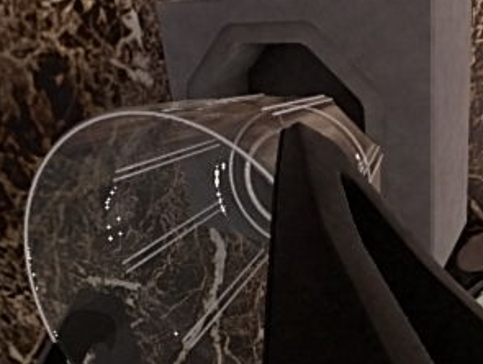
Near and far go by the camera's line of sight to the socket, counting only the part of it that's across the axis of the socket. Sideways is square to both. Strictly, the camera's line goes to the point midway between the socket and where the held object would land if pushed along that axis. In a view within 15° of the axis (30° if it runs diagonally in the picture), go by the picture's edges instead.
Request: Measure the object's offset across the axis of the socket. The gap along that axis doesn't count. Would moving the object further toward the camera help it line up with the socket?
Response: No

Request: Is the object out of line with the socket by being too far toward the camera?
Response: Yes

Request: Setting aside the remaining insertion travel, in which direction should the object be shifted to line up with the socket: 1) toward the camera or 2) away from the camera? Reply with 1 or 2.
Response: 2

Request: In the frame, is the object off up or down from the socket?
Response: down

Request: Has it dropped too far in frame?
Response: Yes

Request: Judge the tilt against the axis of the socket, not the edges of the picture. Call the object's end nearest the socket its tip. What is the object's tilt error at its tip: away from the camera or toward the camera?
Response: The tip is off by 12° away from the camera.

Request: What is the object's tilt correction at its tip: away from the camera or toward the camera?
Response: The tip needs 12° toward the camera.
